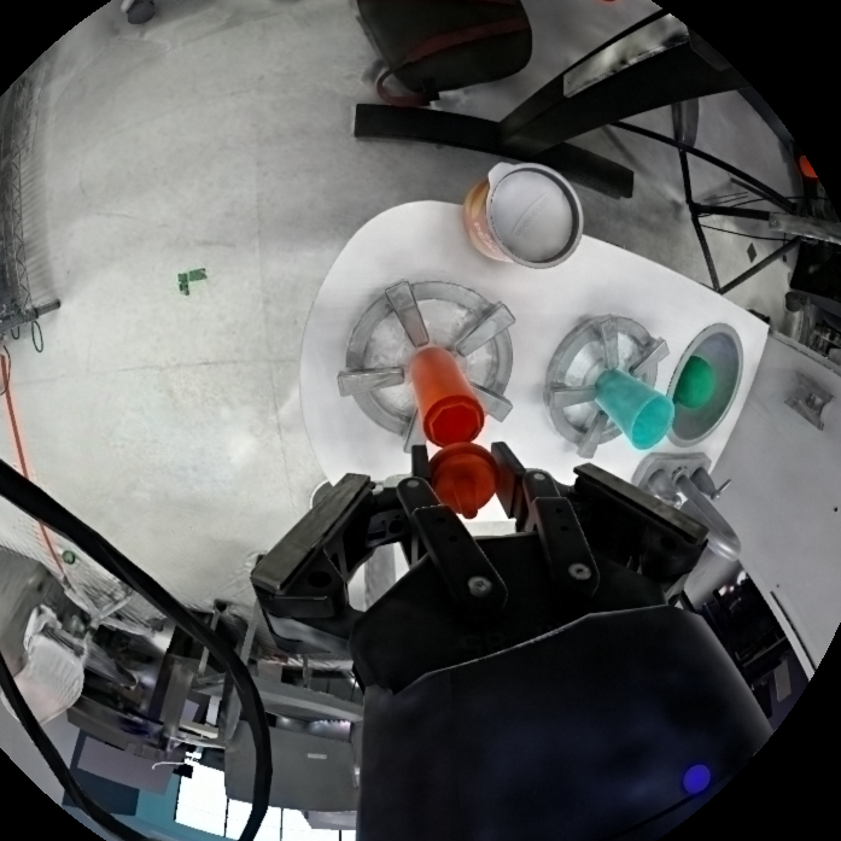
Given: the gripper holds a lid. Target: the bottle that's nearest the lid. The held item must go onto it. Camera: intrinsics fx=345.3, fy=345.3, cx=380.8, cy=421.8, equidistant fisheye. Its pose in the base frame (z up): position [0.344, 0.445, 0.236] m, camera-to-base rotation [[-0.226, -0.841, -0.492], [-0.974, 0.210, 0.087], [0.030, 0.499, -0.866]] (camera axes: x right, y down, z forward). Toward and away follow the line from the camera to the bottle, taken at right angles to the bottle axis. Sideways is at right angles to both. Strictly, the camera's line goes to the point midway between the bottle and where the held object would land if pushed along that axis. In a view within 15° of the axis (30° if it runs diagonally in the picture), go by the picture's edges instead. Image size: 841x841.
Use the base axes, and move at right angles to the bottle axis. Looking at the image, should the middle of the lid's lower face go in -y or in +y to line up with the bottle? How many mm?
5 mm -y
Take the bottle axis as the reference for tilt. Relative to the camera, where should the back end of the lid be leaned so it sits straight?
Away from the camera
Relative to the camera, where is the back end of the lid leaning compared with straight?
Toward the camera
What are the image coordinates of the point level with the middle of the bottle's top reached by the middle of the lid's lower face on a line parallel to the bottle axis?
[448, 438]
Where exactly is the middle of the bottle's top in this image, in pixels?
[455, 426]
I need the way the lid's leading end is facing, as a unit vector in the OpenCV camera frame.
[0.06, -0.32, 0.95]
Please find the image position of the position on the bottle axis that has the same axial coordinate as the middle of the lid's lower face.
[471, 463]
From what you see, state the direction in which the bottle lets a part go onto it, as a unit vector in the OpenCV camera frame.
[-0.03, -0.50, 0.87]
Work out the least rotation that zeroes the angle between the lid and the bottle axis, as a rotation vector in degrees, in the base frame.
[2, -12, 0]
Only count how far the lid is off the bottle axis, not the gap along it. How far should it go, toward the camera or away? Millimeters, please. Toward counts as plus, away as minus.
+5 mm
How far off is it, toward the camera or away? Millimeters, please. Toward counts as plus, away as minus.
-5 mm
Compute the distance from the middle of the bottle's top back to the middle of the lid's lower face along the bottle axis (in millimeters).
33
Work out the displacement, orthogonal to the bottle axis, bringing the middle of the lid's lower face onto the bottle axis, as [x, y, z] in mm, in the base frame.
[6.2, -5.1, 0.0]
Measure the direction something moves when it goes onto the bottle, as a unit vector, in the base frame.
[0.00, 0.00, -1.00]
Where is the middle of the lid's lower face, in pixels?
[461, 476]
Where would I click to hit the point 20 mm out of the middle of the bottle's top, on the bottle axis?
[464, 447]
